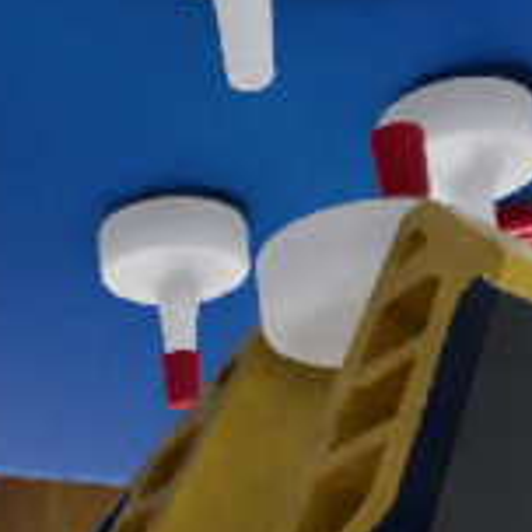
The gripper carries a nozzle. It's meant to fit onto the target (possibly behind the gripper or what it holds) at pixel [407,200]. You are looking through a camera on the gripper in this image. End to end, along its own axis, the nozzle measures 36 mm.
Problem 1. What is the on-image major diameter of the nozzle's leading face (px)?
233
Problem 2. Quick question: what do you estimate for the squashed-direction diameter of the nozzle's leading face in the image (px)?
96
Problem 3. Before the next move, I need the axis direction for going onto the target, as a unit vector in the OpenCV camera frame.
[-0.12, -0.89, 0.44]
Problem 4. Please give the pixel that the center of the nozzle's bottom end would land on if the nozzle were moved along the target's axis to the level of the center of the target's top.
(364, 207)
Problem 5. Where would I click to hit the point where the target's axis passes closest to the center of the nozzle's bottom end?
(414, 246)
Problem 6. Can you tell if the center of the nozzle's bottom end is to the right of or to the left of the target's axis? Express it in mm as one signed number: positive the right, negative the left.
-6.0
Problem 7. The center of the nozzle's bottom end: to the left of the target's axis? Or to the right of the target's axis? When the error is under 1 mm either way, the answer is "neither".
Left
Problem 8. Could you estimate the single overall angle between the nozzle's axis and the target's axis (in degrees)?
0
